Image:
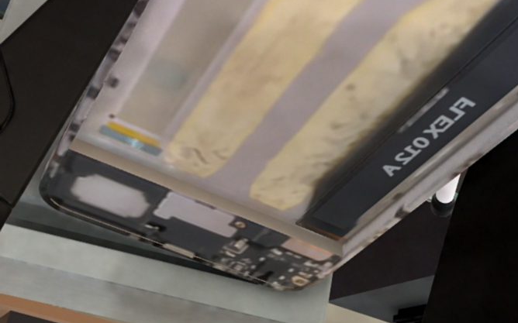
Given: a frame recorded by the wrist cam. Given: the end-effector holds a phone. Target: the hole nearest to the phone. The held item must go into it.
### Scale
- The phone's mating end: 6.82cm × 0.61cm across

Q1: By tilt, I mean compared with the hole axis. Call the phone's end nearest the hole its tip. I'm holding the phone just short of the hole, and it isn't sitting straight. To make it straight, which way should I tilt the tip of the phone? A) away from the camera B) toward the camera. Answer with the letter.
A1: A
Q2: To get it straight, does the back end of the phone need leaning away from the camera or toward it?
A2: Toward the camera
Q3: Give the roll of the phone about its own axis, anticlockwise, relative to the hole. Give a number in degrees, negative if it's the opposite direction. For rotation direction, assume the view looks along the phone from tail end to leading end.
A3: -1
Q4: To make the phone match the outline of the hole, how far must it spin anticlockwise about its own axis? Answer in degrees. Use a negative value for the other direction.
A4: 1
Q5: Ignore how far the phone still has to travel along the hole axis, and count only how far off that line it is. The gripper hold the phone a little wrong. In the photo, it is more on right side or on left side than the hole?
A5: Right side
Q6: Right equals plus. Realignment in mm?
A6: -8.6 mm
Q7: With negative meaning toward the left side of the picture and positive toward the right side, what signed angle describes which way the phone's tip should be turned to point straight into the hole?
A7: +11°
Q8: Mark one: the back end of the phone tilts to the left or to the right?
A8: right
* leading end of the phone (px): [175, 243]
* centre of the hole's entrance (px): [138, 238]
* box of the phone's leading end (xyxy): [44, 186, 288, 294]
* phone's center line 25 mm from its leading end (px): [221, 189]
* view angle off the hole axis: 16°
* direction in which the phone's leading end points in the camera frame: [-0.51, 0.52, 0.68]
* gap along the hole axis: 6.4 mm
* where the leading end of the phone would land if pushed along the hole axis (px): [172, 250]
